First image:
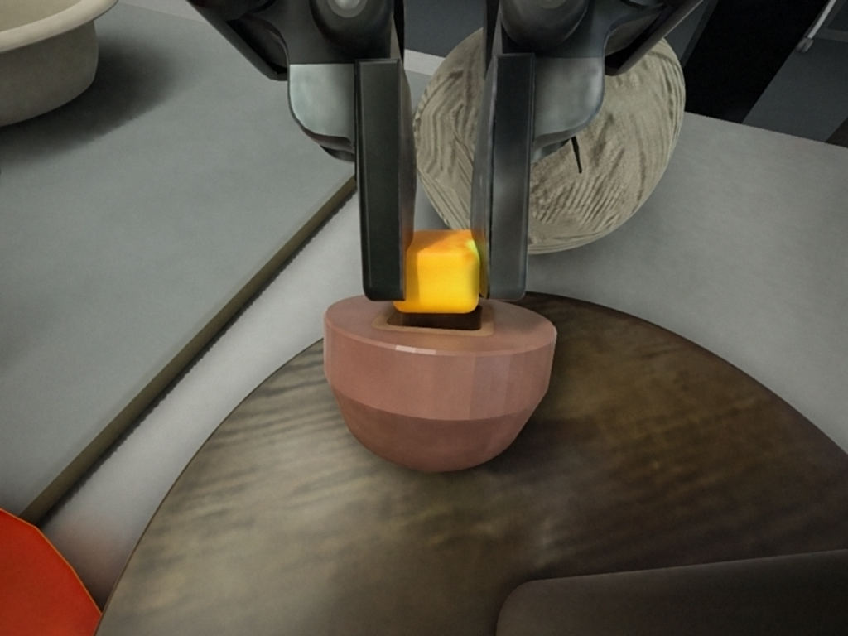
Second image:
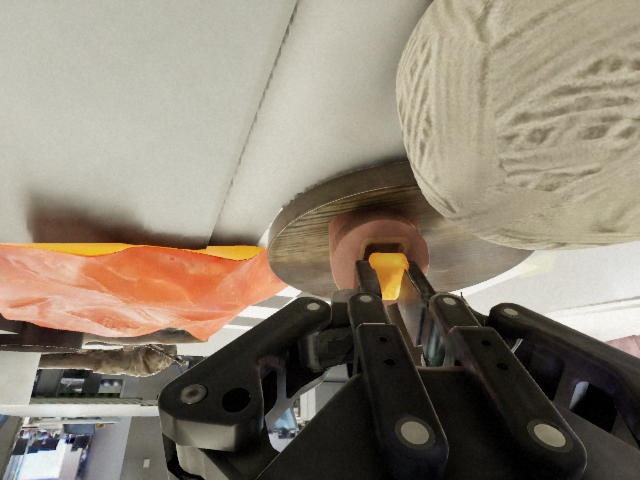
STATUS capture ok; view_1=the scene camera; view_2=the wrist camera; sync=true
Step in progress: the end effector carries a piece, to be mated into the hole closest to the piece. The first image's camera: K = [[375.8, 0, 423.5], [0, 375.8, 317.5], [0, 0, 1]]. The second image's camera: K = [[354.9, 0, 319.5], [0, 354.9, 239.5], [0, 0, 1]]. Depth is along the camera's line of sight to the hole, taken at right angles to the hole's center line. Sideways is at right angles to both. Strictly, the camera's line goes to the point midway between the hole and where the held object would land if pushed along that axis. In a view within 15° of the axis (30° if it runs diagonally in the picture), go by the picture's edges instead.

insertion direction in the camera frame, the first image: [-0.06, 0.96, 0.26]
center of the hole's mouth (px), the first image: [439, 313]
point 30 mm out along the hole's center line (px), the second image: [397, 299]
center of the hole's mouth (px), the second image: [381, 265]
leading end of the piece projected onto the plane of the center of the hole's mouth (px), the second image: [381, 265]
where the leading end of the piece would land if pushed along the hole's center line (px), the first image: [439, 313]
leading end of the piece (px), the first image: [441, 296]
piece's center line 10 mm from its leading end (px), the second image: [385, 282]
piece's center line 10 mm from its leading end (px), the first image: [441, 249]

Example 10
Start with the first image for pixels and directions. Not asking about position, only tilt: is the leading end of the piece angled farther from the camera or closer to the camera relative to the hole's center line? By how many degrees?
farther, 11°

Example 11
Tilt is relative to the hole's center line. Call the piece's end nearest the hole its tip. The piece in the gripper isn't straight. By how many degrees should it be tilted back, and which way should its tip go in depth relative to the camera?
11°, tip toward the camera

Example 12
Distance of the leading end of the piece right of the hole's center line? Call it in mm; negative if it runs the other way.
0
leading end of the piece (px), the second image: [383, 268]
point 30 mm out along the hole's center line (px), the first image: [451, 162]

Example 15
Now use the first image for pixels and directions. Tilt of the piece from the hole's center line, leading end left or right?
right

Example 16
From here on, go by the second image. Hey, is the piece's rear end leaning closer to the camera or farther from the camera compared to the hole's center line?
farther

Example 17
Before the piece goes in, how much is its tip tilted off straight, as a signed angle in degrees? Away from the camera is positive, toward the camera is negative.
-8°
